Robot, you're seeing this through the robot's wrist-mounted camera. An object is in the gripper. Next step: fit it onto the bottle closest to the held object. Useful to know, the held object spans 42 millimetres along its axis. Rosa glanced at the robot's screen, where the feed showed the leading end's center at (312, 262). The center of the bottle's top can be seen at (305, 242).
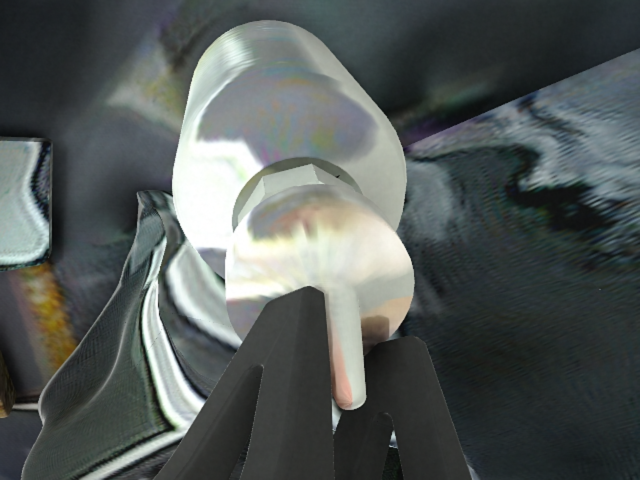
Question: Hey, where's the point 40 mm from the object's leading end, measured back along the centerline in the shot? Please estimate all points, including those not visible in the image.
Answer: (350, 394)
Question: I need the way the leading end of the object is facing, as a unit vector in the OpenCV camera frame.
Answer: [-0.16, -0.48, 0.87]
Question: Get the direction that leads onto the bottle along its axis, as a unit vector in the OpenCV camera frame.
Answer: [-0.15, -0.48, 0.87]
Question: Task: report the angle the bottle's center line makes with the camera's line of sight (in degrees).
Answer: 30 deg
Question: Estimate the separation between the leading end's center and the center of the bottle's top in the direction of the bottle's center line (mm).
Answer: 14 mm
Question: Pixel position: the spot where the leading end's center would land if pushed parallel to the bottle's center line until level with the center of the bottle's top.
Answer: (304, 231)
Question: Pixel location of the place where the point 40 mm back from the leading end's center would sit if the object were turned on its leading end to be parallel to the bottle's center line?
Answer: (347, 395)
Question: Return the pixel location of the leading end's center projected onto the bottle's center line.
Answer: (313, 273)
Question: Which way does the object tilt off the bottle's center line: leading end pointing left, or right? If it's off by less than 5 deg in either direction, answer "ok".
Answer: ok
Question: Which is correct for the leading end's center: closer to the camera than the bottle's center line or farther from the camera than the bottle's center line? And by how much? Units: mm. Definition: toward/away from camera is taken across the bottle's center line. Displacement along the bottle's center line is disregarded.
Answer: Closer, 3 mm
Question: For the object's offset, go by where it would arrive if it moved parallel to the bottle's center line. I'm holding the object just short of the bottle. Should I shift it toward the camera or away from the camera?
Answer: I should shift it away from the camera.
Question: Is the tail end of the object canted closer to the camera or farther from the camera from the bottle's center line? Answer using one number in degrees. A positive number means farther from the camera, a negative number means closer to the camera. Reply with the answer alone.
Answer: 0
